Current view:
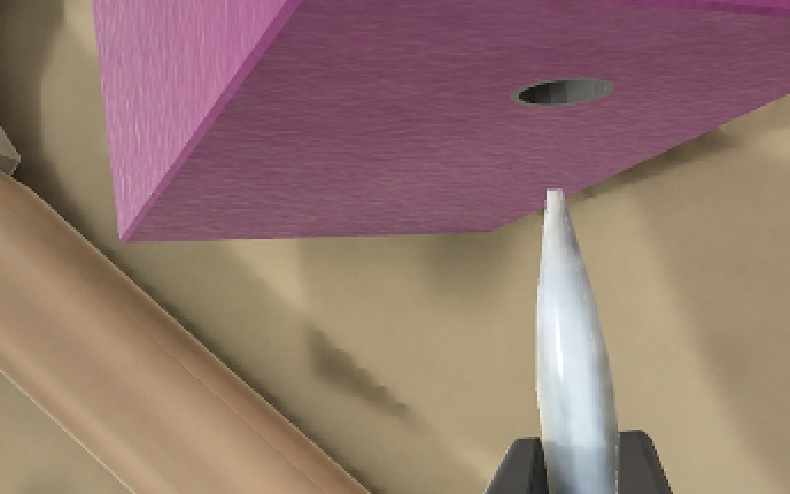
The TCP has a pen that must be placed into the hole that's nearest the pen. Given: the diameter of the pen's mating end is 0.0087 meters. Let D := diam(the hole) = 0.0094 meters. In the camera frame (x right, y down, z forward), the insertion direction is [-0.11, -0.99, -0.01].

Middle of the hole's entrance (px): [562, 92]
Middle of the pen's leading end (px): [554, 189]
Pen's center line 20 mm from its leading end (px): [573, 366]
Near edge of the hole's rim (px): [561, 80]
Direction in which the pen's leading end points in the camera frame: [-0.08, -0.96, -0.28]
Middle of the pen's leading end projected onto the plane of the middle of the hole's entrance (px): [544, 99]

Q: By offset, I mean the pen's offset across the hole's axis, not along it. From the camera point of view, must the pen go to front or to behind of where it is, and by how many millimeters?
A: To front, 2 mm

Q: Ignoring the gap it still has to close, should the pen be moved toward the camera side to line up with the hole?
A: Yes

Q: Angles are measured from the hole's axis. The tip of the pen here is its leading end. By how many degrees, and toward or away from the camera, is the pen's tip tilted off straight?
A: 16 degrees, toward the camera.

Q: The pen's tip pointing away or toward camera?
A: toward

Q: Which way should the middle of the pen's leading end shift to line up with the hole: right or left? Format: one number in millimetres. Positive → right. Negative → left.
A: 2

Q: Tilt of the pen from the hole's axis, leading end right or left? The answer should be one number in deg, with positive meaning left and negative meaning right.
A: -1
